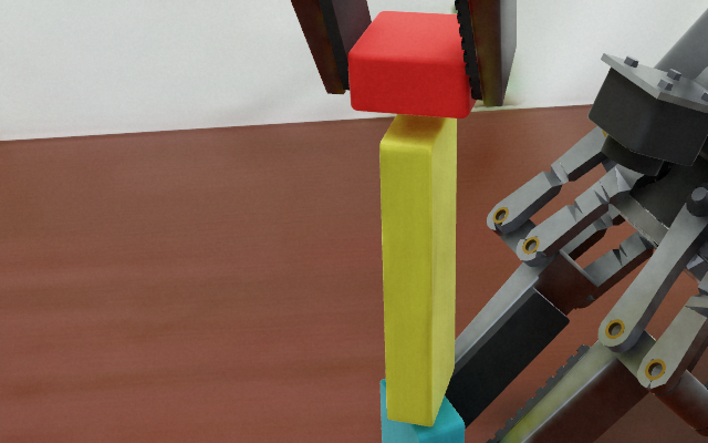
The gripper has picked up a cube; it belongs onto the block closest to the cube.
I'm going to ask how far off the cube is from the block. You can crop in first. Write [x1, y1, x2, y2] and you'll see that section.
[310, 0, 530, 220]
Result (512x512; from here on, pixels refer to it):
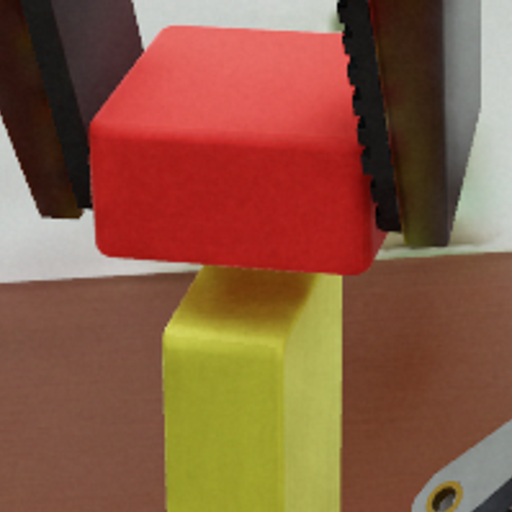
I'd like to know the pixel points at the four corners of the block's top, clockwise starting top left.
[227, 215], [344, 226], [284, 343], [159, 330]
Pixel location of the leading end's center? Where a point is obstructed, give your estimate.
[263, 211]
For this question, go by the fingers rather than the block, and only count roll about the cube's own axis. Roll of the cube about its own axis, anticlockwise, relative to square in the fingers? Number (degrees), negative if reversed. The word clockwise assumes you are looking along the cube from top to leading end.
0.1
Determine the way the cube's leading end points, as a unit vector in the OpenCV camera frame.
[0.06, 0.86, 0.51]
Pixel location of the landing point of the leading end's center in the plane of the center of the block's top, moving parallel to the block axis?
[264, 267]
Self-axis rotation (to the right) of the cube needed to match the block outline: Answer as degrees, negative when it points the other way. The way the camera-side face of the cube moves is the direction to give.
0.1
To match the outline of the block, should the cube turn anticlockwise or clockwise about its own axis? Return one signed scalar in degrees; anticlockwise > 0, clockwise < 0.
0.1
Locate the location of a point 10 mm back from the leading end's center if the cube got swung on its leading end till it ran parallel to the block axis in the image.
[261, 125]
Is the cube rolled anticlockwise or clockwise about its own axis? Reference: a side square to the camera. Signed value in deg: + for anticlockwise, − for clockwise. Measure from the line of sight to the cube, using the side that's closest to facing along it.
-15.3
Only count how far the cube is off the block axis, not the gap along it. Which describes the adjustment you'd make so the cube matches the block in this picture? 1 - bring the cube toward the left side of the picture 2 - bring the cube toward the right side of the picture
1
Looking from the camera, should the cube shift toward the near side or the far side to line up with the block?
Near side
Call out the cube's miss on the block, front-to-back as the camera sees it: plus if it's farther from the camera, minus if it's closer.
+2.3 mm
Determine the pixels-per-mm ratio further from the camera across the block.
4.2
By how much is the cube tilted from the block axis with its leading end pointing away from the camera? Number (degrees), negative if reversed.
-1.0
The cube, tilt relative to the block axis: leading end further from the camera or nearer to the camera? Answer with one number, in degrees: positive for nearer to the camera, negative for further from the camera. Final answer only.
1.0
